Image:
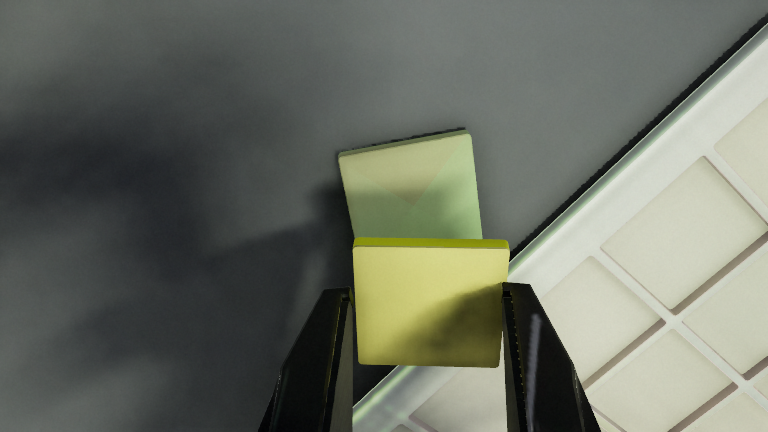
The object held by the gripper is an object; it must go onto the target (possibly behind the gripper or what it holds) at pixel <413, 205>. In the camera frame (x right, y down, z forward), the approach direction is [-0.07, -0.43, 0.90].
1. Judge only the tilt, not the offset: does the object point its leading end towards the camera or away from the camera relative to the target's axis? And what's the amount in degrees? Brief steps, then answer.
If it were straight, the object would be seen about 34° from end-on
It's seen about 37° from end-on
Its rear end leans 37 - 34 = 3° away from the camera, so its leading end points towards the camera
So: 3° towards

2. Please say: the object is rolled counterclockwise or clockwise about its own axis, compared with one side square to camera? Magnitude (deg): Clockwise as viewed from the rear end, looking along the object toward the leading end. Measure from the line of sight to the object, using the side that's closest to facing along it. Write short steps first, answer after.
Across its leading end, its midline runs from (356, 298) to (502, 301)
Square to the camera, that would run from (356, 299) to (503, 300)
So it's rolled about 1° clockwise
So: 1° clockwise

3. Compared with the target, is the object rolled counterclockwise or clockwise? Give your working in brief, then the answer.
Across its leading end, its midline runs from (356, 298) to (502, 301)
Matched to the target, that would run from (358, 306) to (502, 292)
So it's rolled about 8° clockwise
So: Clockwise

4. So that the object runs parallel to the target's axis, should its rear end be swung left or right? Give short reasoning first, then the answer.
Leading end at (429, 299)
10 mm back along its center line: (429, 335)
If it were straight, that would be at (437, 332)
The difference has a component of 8.6 px left
At about 5.9 px/mm, that's 8.6 / 5.9 = 1.5 mm
Its rear end leans asin(1.5 / 10) = 9° that way, so its leading end points right
So: Right

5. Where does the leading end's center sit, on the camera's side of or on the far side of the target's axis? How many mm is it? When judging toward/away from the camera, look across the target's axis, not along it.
9.2 mm to the far side

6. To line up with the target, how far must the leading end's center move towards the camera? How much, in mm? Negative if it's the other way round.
9.2
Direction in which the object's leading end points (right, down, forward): [0.06, -0.50, 0.87]
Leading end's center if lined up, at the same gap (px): (427, 255)
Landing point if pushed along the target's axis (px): (416, 245)
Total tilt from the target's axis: 9°
